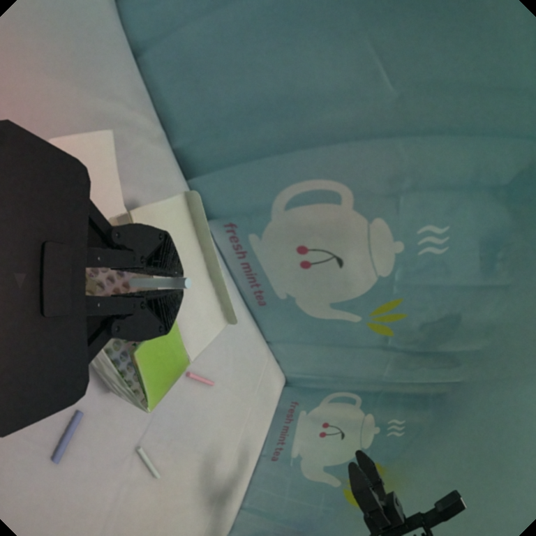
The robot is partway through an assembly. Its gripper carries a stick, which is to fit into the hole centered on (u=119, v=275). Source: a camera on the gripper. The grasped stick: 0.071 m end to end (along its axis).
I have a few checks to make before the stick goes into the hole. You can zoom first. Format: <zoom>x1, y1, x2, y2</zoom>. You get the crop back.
<zoom>70, 230, 170, 330</zoom>
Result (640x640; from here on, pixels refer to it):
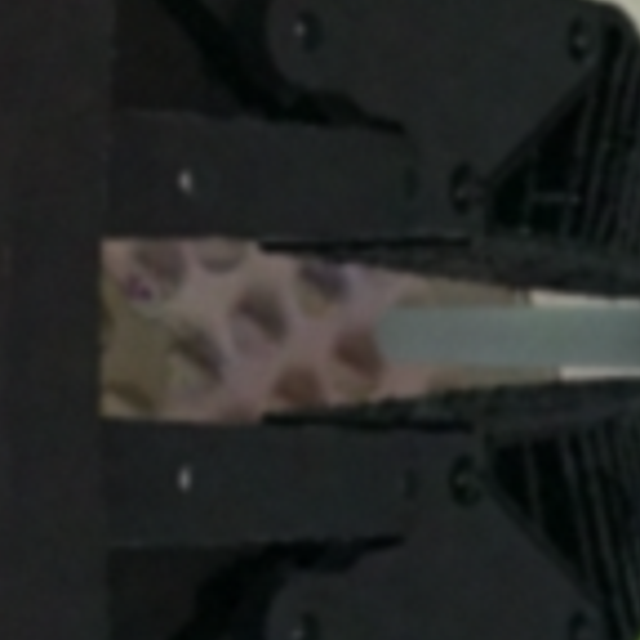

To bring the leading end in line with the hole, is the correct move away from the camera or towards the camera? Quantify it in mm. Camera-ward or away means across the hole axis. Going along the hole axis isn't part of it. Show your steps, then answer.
Leading end at [393, 334], hole at [319, 290]
Gap along the axis ≈ 2.4 mm
Pushed straight in, it lands at [384, 334]
Its miss has a component of 65.2 px away from the camera
Scale that way ≈ 5.45 px/mm
Offset = 65.2 / 5.45 = 12.0 mm
Answer: Towards, 12.0 mm

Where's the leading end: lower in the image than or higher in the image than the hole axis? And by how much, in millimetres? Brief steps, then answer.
Leading end at [393, 334], hole at [319, 290]
Gap along the axis ≈ 2.4 mm
Pushed straight in, it lands at [384, 334]
Its miss has a component of 43.9 px down in the image
Scale that way ≈ 6.86 px/mm
Offset = 43.9 / 6.86 = 6.4 mm
Answer: Lower, 6.4 mm

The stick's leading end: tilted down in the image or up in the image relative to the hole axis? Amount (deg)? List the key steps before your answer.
Leading end at [393, 334]
50 mm back along its center line: [632, 337]
If it were straight, that would be at [607, 338]
The difference has a component of 0.2 px up in the image
At about 7.83 px/mm, that's 0.2 / 7.83 = 0.0 mm
Its back end leans asin(0.0 / 50) = 0° that way
Answer: 0°

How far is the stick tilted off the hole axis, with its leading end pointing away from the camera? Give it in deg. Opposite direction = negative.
-5

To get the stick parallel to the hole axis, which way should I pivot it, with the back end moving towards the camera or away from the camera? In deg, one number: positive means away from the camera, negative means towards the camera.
-5

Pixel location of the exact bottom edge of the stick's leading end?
[393, 361]

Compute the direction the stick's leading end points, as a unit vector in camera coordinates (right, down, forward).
[-0.94, 0.03, 0.34]
